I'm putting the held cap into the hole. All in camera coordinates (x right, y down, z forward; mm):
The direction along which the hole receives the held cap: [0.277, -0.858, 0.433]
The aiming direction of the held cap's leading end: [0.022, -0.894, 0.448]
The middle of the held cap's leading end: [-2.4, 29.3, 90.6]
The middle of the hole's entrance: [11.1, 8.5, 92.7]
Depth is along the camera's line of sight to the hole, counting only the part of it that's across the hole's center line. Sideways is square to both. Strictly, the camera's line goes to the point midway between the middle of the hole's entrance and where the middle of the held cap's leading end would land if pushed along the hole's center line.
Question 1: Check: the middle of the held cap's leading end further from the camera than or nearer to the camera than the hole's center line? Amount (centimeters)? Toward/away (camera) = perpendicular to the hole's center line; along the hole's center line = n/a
further, 0.8 cm

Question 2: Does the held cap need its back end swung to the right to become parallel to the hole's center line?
no

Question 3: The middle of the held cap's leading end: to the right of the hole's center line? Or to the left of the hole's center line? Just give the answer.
left
